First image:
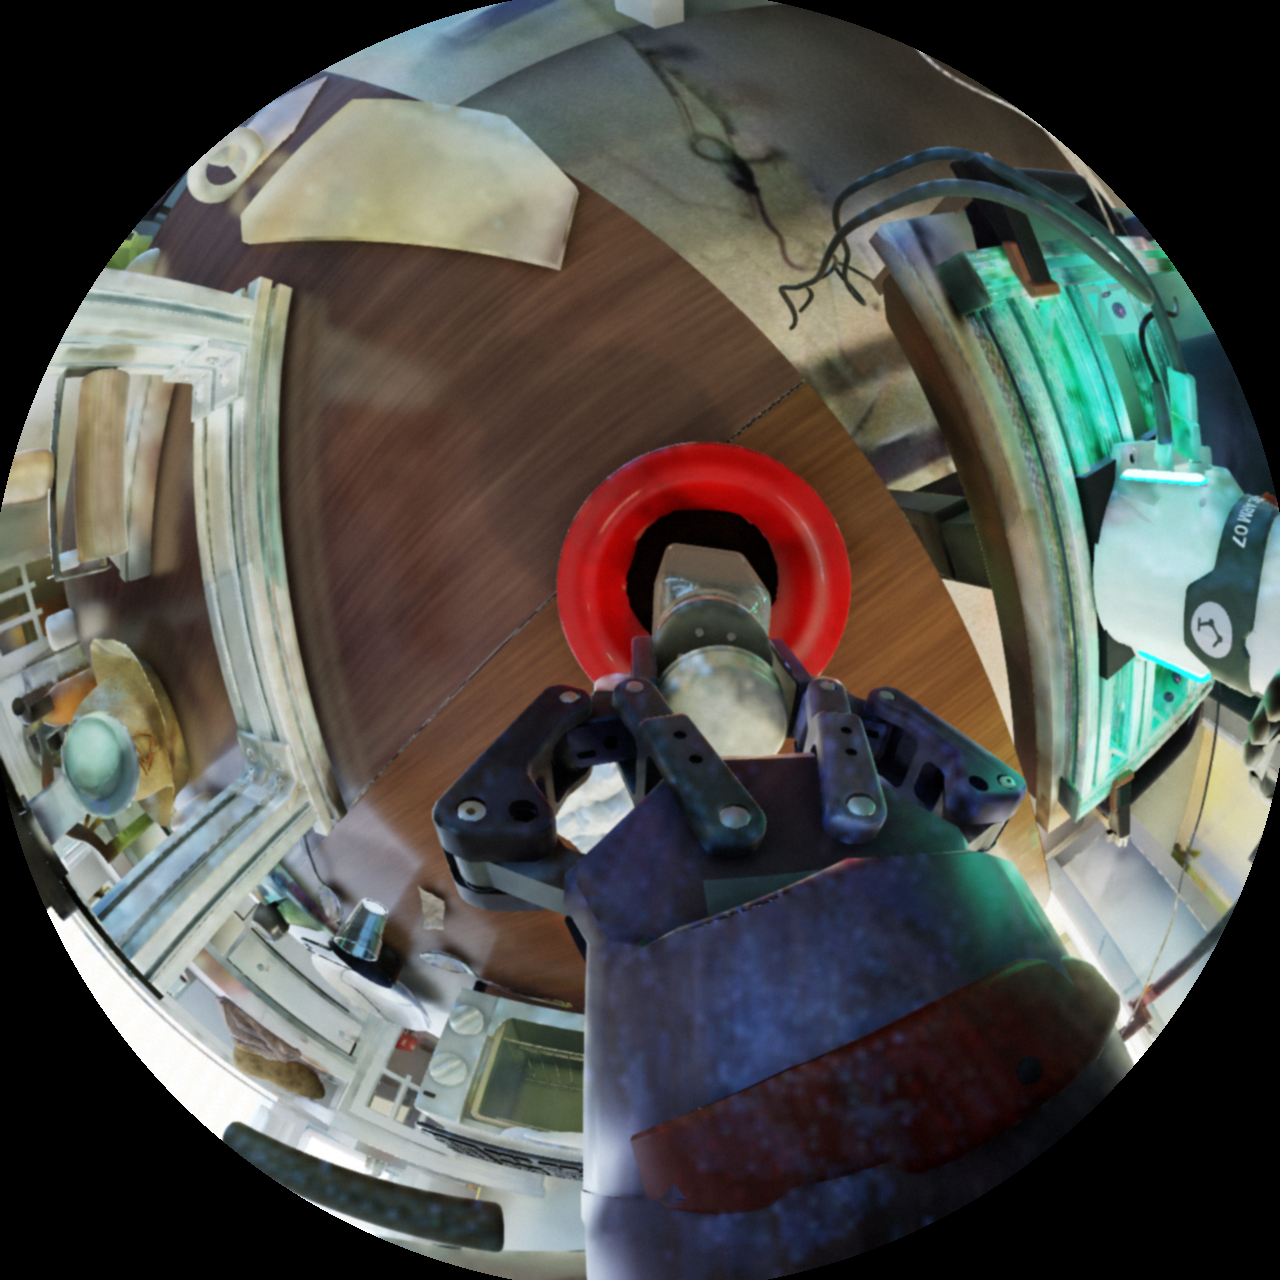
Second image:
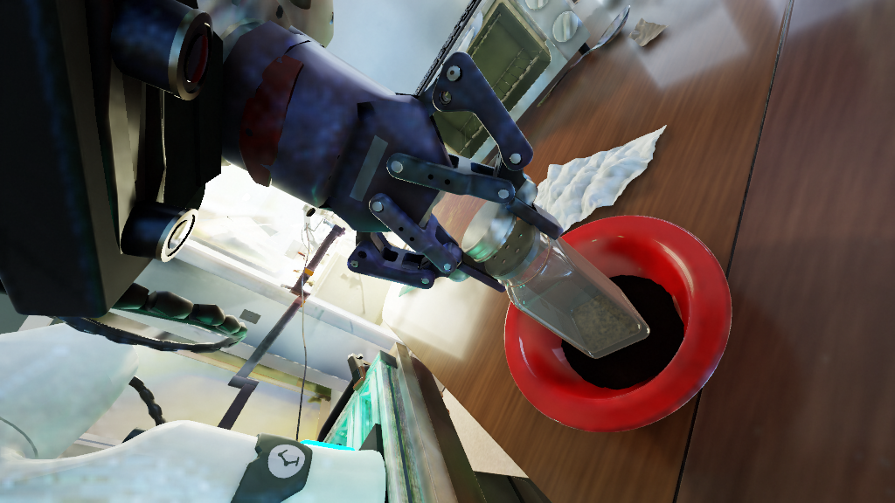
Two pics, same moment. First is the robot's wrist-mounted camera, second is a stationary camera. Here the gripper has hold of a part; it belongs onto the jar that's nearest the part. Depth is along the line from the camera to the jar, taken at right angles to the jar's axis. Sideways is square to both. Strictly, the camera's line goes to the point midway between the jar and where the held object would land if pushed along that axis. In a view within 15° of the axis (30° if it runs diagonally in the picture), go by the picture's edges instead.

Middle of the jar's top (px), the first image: [712, 662]
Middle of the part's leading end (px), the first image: [719, 708]
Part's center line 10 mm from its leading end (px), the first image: [724, 725]
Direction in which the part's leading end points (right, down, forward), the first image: [-0.01, -0.41, 0.91]
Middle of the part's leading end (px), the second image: [494, 233]
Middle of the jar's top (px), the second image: [506, 246]
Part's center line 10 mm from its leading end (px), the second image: [481, 225]
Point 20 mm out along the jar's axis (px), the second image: [482, 229]
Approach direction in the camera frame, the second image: [0.79, 0.50, 0.35]
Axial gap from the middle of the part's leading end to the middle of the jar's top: 5 mm
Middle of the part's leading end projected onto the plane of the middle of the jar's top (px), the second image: [499, 237]
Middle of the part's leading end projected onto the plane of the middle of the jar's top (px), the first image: [718, 702]
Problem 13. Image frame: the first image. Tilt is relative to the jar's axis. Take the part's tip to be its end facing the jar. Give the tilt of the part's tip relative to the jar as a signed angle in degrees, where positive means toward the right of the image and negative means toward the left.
-4°
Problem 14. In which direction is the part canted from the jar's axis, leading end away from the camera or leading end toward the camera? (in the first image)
Toward
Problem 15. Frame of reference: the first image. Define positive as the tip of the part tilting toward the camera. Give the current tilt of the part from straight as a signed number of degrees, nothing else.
7
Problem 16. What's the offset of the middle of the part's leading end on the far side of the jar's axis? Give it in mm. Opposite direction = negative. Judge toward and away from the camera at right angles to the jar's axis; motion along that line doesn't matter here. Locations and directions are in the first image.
15
